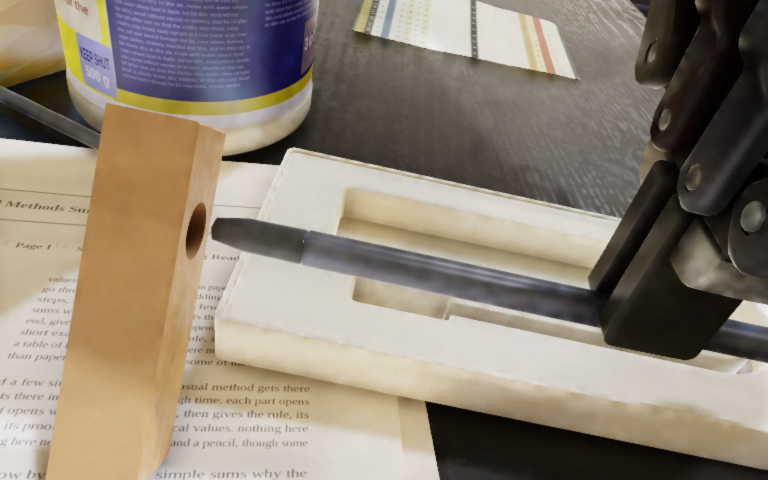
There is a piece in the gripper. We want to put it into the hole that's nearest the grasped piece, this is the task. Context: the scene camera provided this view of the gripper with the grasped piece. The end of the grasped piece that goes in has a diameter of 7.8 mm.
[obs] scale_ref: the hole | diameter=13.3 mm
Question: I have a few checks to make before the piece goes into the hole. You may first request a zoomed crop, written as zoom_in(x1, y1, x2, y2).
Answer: zoom_in(130, 120, 330, 320)
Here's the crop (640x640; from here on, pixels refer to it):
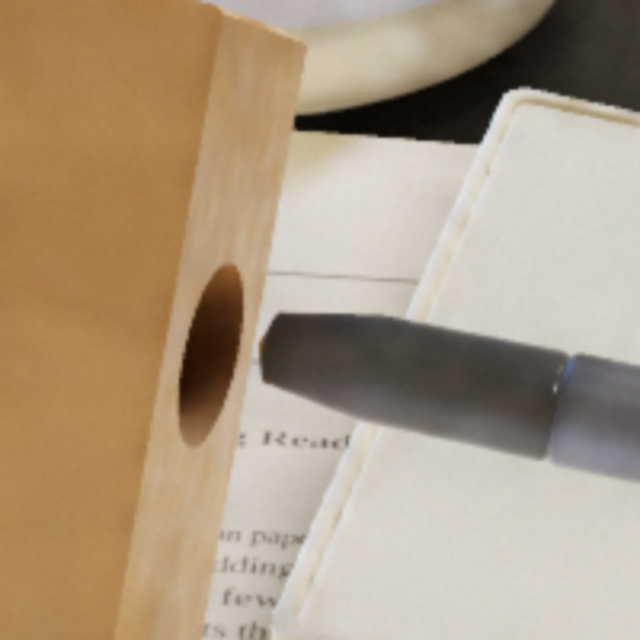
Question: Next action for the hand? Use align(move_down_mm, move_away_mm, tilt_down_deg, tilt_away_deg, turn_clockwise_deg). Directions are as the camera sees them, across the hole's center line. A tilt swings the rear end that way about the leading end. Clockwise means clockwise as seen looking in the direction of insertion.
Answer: align(1.4, 0.8, -1, -1, 0)
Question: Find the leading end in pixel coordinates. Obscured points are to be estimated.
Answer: (258, 344)
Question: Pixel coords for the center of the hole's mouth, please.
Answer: (212, 355)
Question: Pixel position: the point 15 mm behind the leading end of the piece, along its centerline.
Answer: (469, 389)
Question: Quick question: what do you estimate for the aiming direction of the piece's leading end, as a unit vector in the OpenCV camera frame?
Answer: [-0.98, -0.21, -0.05]
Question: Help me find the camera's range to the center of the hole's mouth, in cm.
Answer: 14.0 cm
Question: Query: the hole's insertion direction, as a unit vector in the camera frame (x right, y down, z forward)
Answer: [-0.98, -0.20, -0.03]
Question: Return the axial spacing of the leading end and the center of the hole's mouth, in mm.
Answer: 3.2 mm
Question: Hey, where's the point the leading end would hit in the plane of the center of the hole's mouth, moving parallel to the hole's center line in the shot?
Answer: (213, 335)
